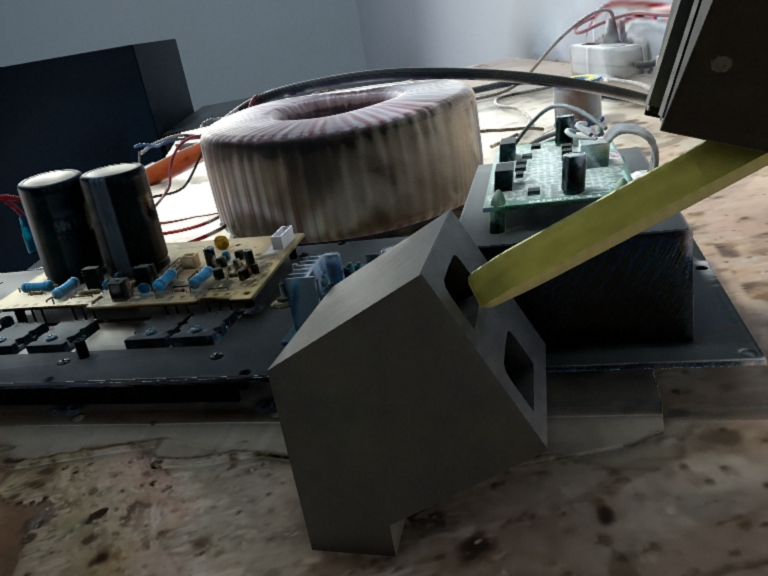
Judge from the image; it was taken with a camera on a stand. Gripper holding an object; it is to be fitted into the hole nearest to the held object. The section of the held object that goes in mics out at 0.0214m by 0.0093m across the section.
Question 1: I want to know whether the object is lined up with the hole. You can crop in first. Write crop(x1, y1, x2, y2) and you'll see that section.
crop(320, 30, 700, 410)
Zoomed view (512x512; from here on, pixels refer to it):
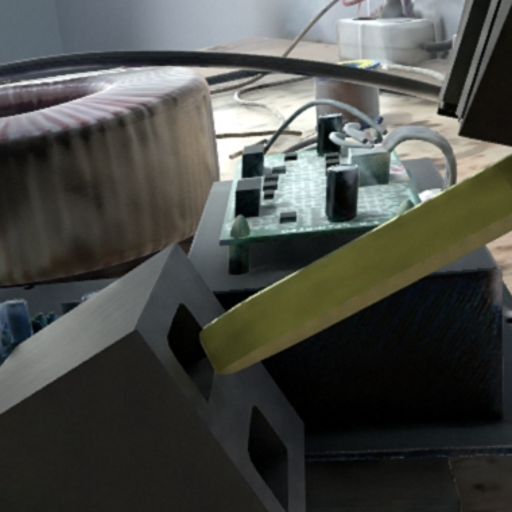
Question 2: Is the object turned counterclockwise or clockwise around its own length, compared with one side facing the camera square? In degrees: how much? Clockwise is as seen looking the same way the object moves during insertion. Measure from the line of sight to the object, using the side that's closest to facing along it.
clockwise, 9°
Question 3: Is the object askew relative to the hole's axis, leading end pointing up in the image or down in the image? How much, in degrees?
up, 3°
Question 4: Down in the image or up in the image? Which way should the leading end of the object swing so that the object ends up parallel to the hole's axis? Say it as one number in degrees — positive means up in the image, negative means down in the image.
-3
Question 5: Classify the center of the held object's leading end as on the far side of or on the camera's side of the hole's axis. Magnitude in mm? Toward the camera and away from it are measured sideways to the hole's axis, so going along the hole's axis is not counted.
camera's side, 1.2 mm
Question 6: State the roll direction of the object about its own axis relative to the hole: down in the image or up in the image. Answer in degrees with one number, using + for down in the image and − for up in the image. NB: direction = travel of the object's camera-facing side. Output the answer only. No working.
-25
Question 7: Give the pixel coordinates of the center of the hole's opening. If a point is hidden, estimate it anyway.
(193, 347)
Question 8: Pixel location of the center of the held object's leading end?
(213, 354)
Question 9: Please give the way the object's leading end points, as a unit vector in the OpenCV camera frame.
[-0.81, 0.46, 0.35]
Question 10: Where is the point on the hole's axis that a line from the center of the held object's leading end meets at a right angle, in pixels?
(206, 339)
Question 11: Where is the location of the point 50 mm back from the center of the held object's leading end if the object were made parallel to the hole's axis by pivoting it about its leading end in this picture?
(460, 207)
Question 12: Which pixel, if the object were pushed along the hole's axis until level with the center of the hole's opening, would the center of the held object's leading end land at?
(200, 362)
